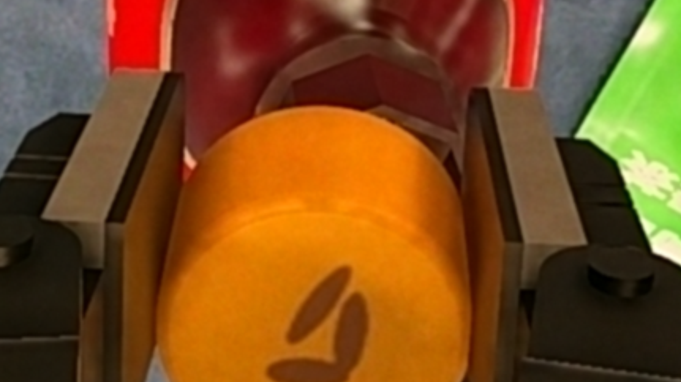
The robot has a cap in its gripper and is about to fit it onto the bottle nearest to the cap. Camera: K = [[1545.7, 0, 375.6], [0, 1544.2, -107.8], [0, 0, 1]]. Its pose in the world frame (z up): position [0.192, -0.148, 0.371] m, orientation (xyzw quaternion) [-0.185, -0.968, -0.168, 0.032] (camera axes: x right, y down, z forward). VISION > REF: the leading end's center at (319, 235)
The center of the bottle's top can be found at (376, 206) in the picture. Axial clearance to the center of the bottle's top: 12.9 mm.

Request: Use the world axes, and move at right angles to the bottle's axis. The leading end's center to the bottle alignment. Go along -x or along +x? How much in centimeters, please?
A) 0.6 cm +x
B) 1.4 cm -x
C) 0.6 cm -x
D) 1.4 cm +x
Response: C

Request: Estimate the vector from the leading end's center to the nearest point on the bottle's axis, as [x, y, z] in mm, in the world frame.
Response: [-5.5, 6.8, 0.0]

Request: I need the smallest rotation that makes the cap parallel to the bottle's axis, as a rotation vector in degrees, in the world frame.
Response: [-1, -7, 0]

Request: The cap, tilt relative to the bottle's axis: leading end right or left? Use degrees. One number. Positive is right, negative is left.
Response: 7

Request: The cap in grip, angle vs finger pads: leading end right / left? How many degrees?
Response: Left, 1°

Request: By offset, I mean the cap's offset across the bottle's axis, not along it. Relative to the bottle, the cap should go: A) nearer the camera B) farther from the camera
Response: B
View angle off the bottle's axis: 31°
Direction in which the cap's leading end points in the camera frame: [-0.01, -0.34, 0.94]
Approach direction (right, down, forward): [-0.12, -0.31, 0.94]
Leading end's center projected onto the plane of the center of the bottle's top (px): (309, 175)
